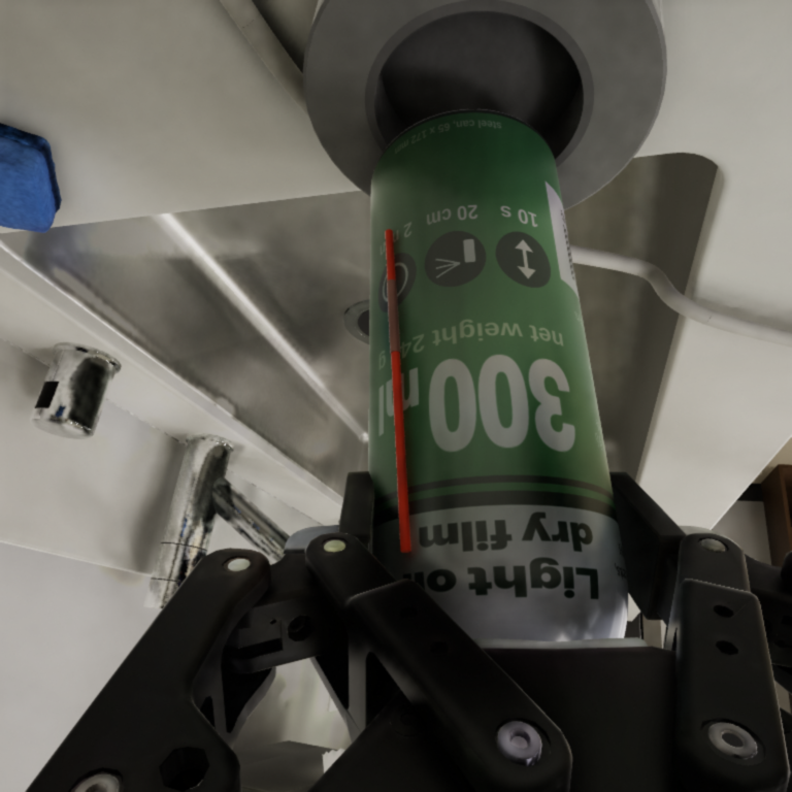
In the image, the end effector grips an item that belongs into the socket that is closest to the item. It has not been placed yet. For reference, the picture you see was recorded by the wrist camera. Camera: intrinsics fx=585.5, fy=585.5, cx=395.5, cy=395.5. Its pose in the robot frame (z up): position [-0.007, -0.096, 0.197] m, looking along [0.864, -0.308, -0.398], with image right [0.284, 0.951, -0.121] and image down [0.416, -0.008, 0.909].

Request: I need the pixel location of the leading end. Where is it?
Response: [461, 183]

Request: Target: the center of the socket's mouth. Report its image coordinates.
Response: [475, 114]

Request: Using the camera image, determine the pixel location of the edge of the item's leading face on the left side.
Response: [373, 186]

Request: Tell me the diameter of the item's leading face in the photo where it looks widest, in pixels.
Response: 180 px

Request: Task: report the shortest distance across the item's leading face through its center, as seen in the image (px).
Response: 134 px

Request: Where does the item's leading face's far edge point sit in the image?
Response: [456, 242]

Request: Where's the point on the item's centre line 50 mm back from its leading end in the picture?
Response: [471, 297]

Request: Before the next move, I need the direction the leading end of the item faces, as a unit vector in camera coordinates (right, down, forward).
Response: [-0.01, -0.90, 0.43]

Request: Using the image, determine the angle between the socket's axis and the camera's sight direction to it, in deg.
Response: 40.4°

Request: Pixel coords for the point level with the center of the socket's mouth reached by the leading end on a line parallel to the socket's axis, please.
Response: [462, 172]

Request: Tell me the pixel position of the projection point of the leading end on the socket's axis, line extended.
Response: [474, 125]

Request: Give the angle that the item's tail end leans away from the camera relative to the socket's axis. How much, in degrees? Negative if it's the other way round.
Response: -1.5

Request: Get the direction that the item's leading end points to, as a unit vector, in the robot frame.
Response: [-0.01, -0.14, -0.99]

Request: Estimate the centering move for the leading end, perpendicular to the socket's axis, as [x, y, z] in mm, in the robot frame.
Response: [-24.0, 8.8, 0.0]

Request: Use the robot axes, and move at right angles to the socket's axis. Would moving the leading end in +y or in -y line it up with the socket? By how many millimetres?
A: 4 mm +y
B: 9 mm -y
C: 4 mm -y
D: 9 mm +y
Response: D

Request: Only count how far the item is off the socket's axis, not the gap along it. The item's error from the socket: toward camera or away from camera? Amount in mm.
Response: Away from camera, 25 mm.

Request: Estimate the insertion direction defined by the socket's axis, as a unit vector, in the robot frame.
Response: [0.00, 0.00, -1.00]

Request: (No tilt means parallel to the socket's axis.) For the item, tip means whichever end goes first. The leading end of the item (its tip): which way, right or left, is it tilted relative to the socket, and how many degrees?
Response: Left, 7.8°

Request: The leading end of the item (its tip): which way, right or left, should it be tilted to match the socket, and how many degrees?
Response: Right, 7.8°

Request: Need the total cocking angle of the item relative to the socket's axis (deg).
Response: 7.9°
